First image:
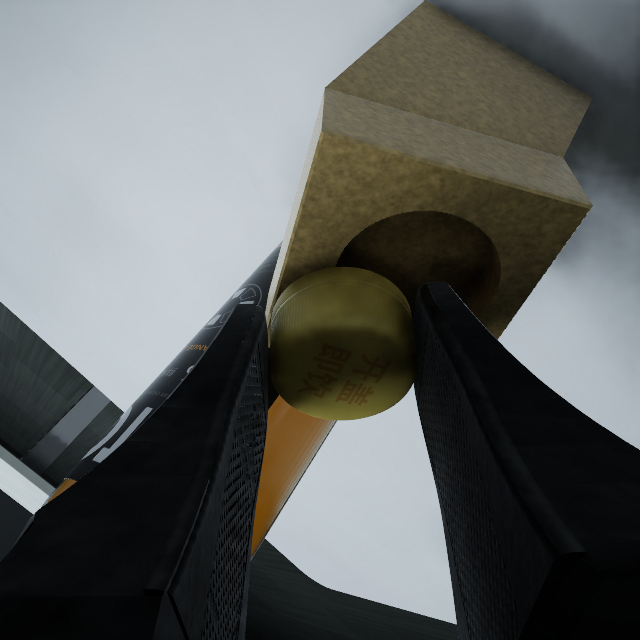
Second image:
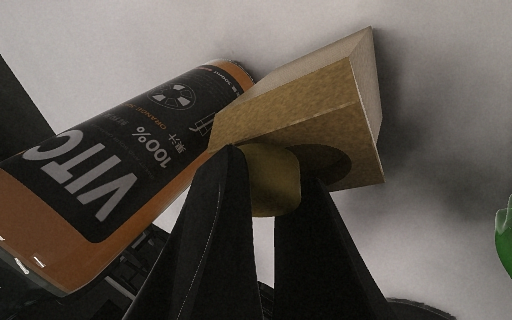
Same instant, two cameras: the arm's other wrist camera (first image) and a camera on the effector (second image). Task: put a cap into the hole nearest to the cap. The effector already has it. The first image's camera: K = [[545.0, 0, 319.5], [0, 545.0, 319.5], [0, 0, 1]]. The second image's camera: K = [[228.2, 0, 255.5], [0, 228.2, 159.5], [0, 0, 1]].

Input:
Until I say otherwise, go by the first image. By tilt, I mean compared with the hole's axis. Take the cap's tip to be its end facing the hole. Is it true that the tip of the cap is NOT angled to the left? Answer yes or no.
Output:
no
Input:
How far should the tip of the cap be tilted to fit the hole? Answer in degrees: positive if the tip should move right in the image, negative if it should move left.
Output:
+3°
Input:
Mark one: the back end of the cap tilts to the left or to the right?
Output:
right
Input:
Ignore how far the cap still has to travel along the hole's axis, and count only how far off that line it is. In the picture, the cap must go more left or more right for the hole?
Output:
More right
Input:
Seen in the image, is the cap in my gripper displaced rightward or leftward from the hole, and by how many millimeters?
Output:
Leftward, 17 mm
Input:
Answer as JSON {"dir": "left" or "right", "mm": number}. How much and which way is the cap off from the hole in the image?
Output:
{"dir": "left", "mm": 17}
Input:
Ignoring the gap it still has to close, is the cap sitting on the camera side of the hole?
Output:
No
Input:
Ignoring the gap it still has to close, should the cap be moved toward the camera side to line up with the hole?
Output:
Yes
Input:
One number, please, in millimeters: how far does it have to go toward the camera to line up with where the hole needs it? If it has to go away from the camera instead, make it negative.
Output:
+9 mm
